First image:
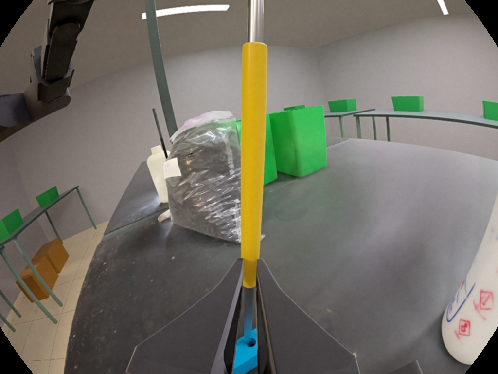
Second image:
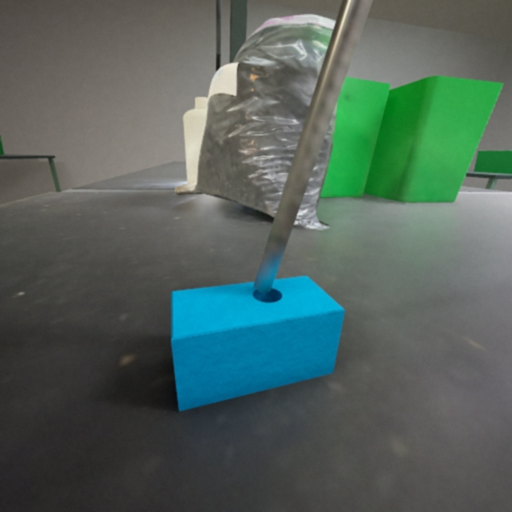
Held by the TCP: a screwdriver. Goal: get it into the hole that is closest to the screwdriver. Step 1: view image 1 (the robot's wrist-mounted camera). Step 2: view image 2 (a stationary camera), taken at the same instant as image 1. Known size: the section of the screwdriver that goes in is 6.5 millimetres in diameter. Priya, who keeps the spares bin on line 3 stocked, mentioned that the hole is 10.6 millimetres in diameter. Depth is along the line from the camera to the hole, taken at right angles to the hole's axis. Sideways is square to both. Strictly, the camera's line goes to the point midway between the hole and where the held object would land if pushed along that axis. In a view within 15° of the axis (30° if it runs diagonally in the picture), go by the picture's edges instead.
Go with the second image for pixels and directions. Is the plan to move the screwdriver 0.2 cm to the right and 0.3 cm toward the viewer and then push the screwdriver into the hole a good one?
No. Swing the screwdriver's rear end 13° to the left and 4° away from the viewer, pivoting on its lower end. Then make that move, and guide it straight in.
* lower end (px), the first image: x=247, y=340
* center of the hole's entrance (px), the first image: x=250, y=342
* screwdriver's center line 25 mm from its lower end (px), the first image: x=247, y=329
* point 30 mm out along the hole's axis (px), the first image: x=242, y=329
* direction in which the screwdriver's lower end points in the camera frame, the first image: [-0.02, 0.93, 0.38]
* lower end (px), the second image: x=261, y=288
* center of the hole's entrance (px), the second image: x=267, y=294
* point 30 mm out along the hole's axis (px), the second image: x=272, y=211
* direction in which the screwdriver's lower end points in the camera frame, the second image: [-0.26, 0.86, 0.43]
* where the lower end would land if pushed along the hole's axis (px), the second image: x=261, y=290
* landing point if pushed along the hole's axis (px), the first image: x=247, y=340
